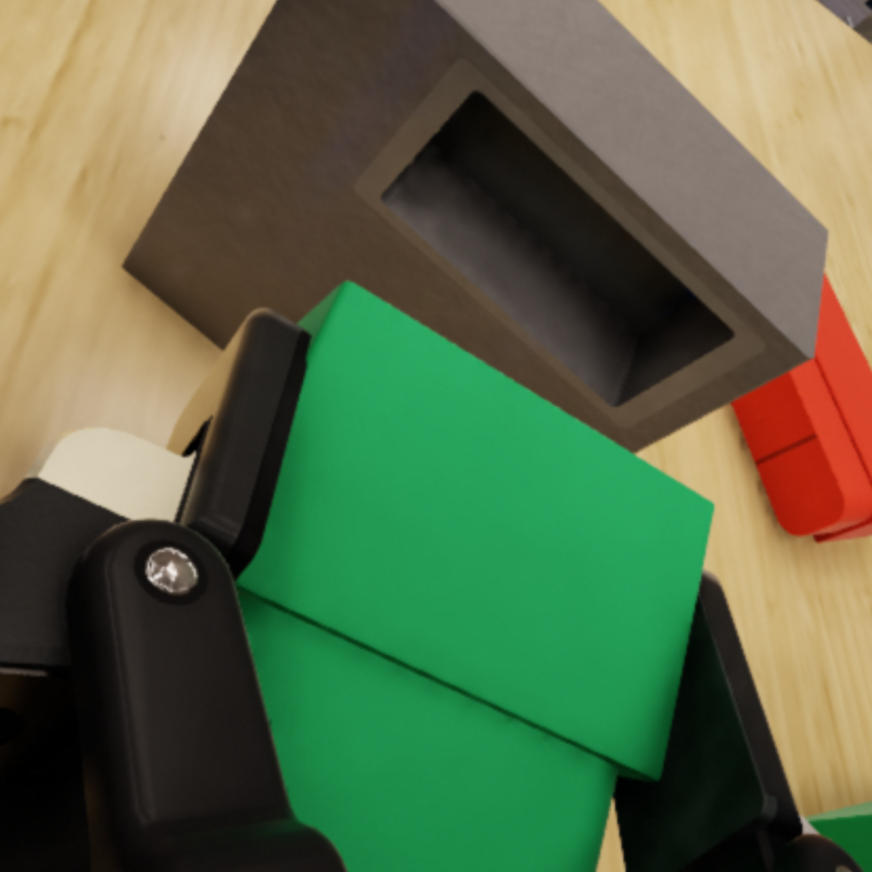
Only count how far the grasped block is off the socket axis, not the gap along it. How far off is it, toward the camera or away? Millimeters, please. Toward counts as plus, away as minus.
+3.5 mm

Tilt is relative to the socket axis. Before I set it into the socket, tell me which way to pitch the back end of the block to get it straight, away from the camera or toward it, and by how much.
Toward the camera by 16.9°

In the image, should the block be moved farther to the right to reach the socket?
No

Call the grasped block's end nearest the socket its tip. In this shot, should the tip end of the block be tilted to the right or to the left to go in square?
It should be tilted to the right.

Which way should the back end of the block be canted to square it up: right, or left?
It should be canted left.

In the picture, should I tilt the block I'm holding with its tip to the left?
No
